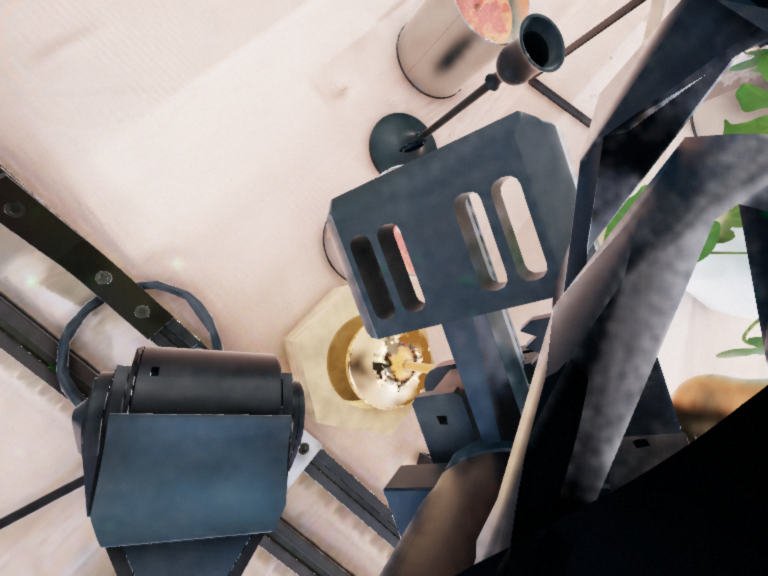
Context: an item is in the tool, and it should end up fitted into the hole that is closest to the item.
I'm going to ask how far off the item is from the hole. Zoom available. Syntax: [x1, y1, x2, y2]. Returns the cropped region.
[260, 270, 480, 490]
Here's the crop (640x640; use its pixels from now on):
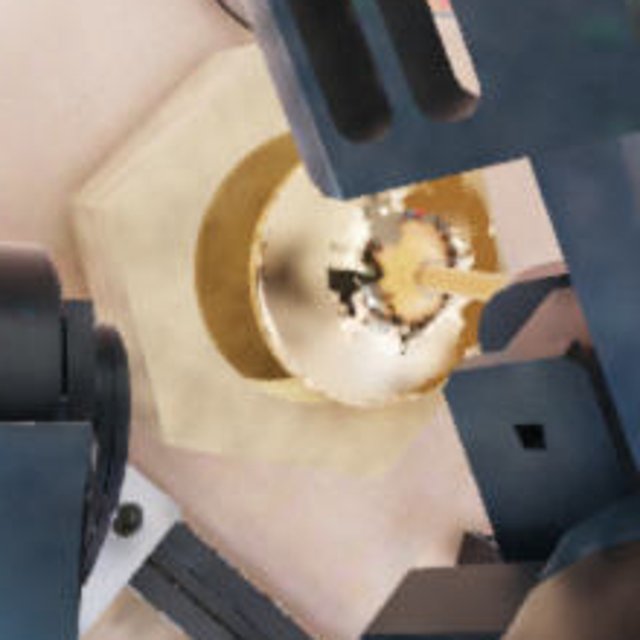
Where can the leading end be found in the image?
(374, 268)
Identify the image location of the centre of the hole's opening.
(326, 262)
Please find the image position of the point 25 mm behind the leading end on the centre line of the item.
(419, 275)
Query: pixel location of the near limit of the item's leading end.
(251, 242)
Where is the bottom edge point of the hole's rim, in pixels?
(297, 401)
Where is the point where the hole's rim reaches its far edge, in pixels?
(444, 287)
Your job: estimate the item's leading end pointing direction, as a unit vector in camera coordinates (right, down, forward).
[-0.41, 0.08, 0.91]
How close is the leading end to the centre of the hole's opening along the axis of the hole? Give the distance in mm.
0.8 mm
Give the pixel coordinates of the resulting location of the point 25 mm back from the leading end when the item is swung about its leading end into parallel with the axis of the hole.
(419, 277)
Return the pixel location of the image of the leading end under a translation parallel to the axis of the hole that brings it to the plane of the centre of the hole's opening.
(373, 268)
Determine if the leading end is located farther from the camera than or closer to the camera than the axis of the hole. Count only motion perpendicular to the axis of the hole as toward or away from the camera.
Farther
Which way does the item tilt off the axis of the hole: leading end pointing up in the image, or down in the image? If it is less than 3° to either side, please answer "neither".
neither
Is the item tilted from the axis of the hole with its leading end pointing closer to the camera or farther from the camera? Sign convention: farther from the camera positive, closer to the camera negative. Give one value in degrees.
0
